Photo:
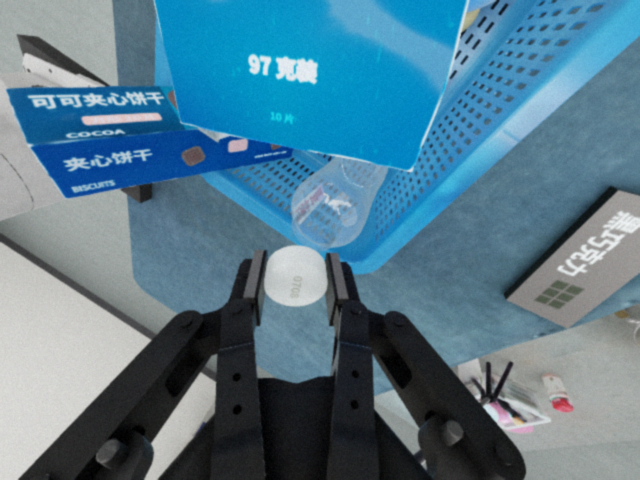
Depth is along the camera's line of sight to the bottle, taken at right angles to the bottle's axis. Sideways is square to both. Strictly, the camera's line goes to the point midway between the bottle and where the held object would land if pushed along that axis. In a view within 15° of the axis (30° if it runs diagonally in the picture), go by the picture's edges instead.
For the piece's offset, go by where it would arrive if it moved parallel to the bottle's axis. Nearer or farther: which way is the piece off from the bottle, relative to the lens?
Farther
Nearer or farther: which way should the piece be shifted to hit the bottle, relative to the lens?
Nearer
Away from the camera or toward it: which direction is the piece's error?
Away from the camera.
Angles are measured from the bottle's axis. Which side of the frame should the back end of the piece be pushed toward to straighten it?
Left
